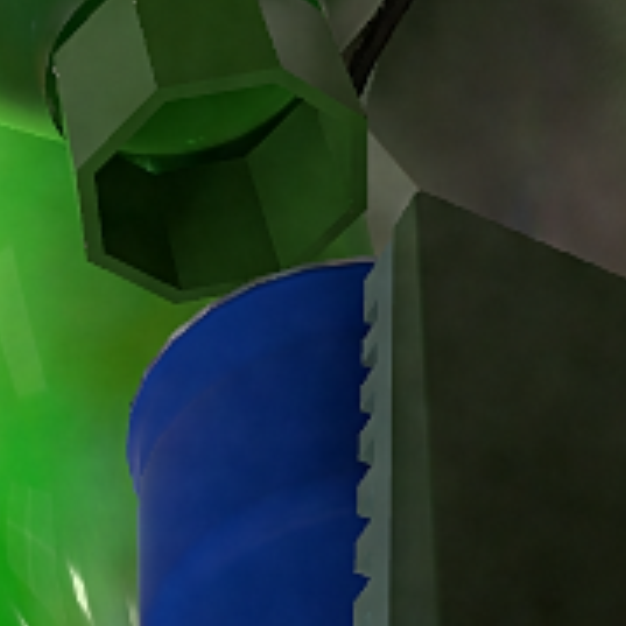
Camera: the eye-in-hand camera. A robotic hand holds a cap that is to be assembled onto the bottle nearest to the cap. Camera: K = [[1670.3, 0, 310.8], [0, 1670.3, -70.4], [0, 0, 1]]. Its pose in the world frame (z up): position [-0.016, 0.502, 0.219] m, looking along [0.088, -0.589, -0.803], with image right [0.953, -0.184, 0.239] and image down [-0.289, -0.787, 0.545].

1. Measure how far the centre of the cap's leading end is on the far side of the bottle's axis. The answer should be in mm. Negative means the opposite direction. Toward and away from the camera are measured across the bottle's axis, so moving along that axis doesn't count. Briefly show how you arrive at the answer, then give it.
Leading end at [354, 430], bottle at [226, 191]
Gap along the axis ≈ 24.3 mm
Pushed straight on, it lands at [277, 196]
Its miss has a component of 20.6 px away from the camera
Scale that way ≈ 8.95 px/mm
Offset = 20.6 / 8.95 = 2.3 mm
=> +2.3
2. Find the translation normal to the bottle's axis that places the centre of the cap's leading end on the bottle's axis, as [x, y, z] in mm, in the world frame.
[-3.8, 2.3, 0.0]
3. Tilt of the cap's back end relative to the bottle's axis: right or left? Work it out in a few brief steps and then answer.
Leading end at [354, 430]
10 mm back along its center line: [370, 548]
If it were straight, that would be at [394, 552]
The difference has a component of 22.2 px left
At about 15.5 px/mm, that's 22.2 / 15.5 = 1.4 mm
Its back end leans asin(1.4 / 10) = 8° that way, so its leading end points right
=> Left
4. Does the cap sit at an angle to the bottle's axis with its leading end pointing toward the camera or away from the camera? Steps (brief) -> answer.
If it were straight, the cap would be seen about 53° from end-on
It's seen about 47° from end-on
Its back end leans 53 - 47 = 6° toward the camera, so its leading end points away from the camera
=> Away
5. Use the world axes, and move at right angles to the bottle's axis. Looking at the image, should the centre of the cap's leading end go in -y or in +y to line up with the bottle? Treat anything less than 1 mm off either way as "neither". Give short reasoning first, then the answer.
Move right ≈ -3.7 mm, along [1.00, 0.01, 0.00]
Move away from the camera ≈ -2.3 mm, along [0.01, -1.00, 0.00]
y: -3.7 × 0.01 + -2.3 × -1.0 = 2.3 mm
=> +y
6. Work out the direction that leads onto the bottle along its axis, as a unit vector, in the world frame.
[0.00, 0.00, -1.00]
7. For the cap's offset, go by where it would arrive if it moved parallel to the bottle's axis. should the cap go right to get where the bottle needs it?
no
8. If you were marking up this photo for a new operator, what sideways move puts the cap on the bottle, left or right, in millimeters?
Left, 3.7 mm
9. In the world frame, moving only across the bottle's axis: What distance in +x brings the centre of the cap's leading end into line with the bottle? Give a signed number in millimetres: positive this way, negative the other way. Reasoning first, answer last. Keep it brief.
Move right ≈ -3.7 mm, along [1.00, 0.01, 0.00]
Move away from the camera ≈ -2.3 mm, along [0.01, -1.00, 0.00]
x: -3.7 × 1.0 + -2.3 × 0.01 = -3.7 mm
=> -3.7
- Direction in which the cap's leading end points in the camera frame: [-0.08, -0.50, 0.86]
